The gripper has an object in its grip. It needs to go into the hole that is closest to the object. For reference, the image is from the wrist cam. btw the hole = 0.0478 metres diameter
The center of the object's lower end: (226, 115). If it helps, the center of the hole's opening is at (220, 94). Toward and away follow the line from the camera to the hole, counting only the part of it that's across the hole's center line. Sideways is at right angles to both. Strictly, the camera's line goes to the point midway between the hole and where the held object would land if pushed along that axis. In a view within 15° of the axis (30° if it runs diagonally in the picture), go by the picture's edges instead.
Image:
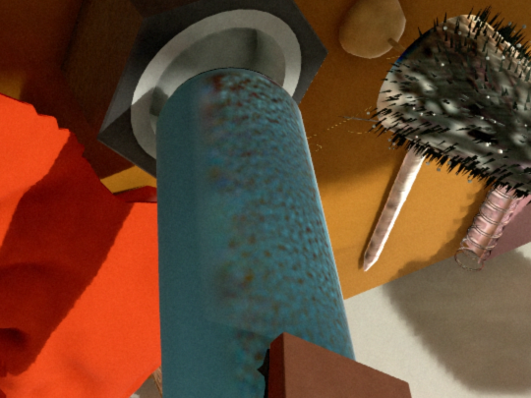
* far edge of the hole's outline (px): (249, 131)
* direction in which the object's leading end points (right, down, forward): [-0.07, -0.70, 0.71]

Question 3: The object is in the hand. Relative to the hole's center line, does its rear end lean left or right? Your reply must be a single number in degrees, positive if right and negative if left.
-20

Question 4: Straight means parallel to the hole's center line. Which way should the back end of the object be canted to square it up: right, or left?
It should be canted right.
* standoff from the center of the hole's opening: 9.9 mm
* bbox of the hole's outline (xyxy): [149, 27, 285, 152]
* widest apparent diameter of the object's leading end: 128 px
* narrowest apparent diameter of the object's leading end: 93 px
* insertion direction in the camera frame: [-0.45, -0.61, 0.66]
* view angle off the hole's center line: 47°
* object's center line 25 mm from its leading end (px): (234, 178)
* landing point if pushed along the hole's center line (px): (212, 96)
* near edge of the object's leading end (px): (197, 72)
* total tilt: 22°
